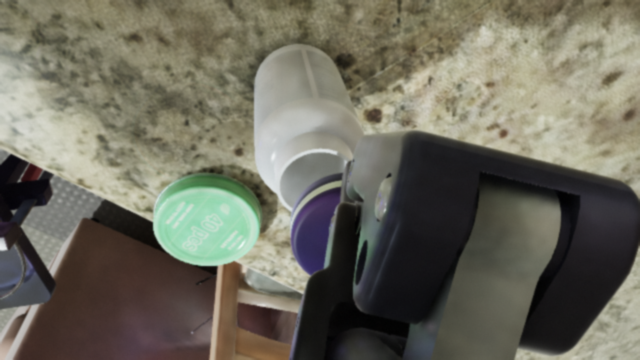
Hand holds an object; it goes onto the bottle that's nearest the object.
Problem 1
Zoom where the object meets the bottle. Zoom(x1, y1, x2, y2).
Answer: zoom(200, 70, 440, 310)
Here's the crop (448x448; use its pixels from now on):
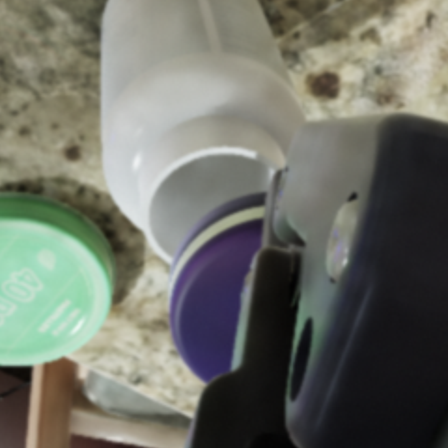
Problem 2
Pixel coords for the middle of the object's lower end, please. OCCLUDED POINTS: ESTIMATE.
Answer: (269, 280)
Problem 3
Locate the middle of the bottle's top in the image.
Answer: (219, 214)
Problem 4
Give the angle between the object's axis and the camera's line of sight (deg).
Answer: 33°
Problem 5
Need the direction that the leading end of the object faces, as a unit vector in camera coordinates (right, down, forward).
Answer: [-0.06, -0.45, 0.89]
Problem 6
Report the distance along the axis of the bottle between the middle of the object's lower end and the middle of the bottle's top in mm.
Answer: 21.8 mm
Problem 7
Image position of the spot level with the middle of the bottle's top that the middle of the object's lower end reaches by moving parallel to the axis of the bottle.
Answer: (253, 217)
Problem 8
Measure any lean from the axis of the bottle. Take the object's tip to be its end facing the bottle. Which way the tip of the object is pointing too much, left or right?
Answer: It points too much to the right.
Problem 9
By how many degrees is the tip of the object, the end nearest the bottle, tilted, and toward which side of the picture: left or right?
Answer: 2° to the right
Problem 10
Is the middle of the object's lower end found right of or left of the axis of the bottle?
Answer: Right
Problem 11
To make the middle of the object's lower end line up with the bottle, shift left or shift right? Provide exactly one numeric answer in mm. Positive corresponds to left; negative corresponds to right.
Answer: +7.0
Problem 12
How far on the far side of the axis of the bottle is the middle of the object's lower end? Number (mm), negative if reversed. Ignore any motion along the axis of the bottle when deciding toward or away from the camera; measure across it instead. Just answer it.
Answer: +2.8
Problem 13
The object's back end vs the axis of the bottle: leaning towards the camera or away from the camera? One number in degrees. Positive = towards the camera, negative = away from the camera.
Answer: +8
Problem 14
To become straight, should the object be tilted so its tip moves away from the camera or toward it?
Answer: It should be tilted so its tip moves toward the camera.
